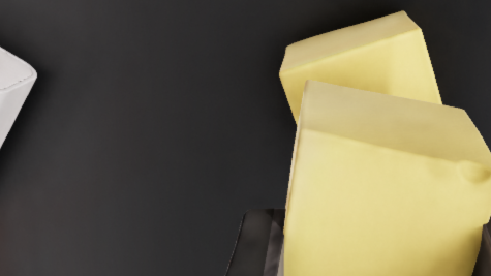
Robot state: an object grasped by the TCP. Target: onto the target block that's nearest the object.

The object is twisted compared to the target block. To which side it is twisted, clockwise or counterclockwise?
Clockwise
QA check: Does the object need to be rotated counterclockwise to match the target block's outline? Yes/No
Yes
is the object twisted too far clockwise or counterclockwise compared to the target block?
clockwise
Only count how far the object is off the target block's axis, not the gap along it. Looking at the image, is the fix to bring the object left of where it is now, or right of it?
The fix is to bring it right.
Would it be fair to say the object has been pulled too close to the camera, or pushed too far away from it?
pushed
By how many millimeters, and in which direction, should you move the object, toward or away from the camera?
6.4 mm toward the camera
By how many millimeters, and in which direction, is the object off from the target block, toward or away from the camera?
6.4 mm away from the camera
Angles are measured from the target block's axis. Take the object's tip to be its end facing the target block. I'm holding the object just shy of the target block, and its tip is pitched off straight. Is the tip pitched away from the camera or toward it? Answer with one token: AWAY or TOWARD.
TOWARD
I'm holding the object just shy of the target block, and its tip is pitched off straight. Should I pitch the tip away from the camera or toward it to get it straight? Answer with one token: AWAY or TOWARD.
AWAY
